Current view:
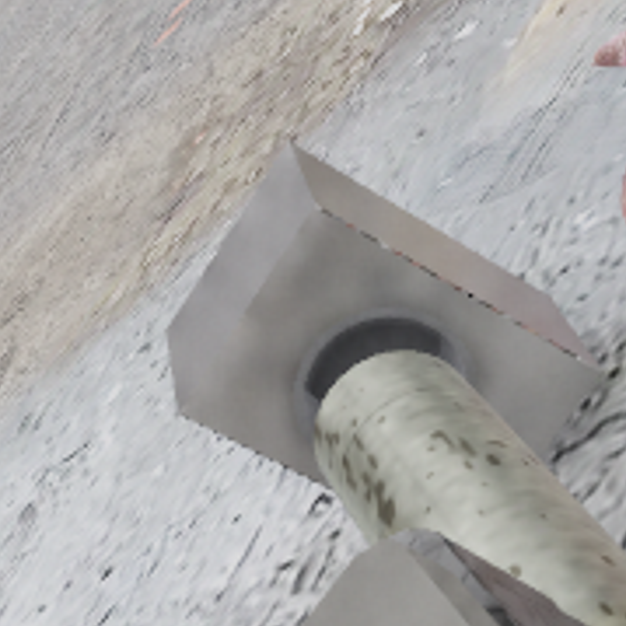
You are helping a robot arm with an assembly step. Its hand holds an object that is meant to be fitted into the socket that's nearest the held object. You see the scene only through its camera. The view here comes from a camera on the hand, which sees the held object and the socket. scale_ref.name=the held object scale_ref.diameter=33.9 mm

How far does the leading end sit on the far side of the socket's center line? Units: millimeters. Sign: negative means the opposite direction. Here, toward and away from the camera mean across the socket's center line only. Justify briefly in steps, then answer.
Leading end at (396, 430), socket at (386, 393)
Gap along the axis ≈ 25.4 mm
Pushed straight in, it lands at (377, 382)
Its miss has a component of 14.2 px toward the camera
Scale that way ≈ 4.27 px/mm
Offset = 14.2 / 4.27 = 3.3 mm
Answer: -3.3
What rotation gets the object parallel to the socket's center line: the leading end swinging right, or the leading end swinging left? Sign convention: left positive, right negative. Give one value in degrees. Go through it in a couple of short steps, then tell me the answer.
Leading end at (396, 430)
50 mm back along its center line: (475, 531)
If it were straight, that would be at (443, 544)
The difference has a component of 34.6 px right
At about 5.7 px/mm, that's 34.6 / 5.7 = 6.1 mm
Its rear end leans asin(6.1 / 50) = 7° that way, so its leading end points left
Answer: -7
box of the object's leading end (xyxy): [313, 350, 476, 508]
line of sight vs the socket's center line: 25 deg
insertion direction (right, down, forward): [-0.29, -0.38, 0.88]
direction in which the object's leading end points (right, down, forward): [-0.40, -0.33, 0.85]
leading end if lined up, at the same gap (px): (406, 442)
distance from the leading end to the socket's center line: 3.5 mm
